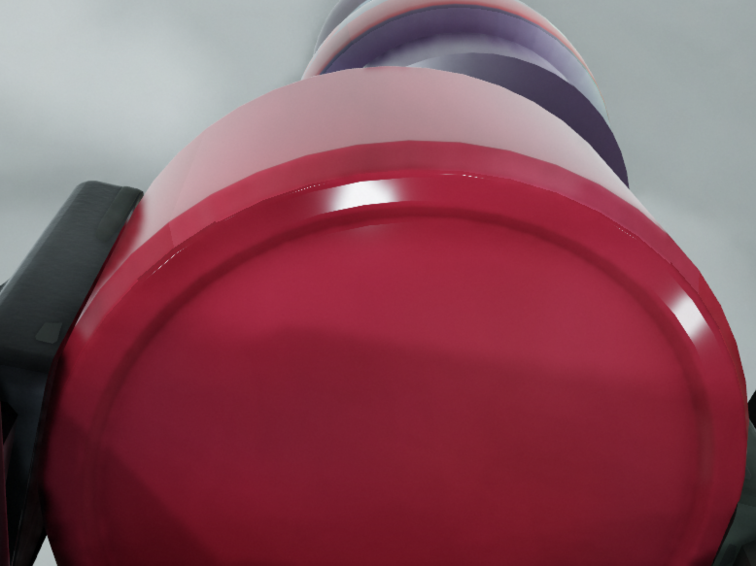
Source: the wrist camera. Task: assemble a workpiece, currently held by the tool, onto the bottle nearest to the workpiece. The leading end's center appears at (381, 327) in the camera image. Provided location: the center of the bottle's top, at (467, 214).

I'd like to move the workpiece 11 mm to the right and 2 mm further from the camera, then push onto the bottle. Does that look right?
Not yet. Tilt the workpiece's tail end 3° nearer to the camera, pivoting on its leading end. Then make that move, and guide it straight on.
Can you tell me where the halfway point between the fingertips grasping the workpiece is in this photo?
(364, 326)
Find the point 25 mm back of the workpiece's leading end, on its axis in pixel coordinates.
(399, 479)
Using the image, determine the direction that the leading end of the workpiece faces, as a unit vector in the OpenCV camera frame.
[-0.07, -0.33, 0.94]
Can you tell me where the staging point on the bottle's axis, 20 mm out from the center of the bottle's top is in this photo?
(485, 269)
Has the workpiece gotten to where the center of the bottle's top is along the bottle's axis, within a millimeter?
no
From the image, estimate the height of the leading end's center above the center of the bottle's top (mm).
36 mm
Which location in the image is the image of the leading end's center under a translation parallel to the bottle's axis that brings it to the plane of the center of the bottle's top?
(376, 212)
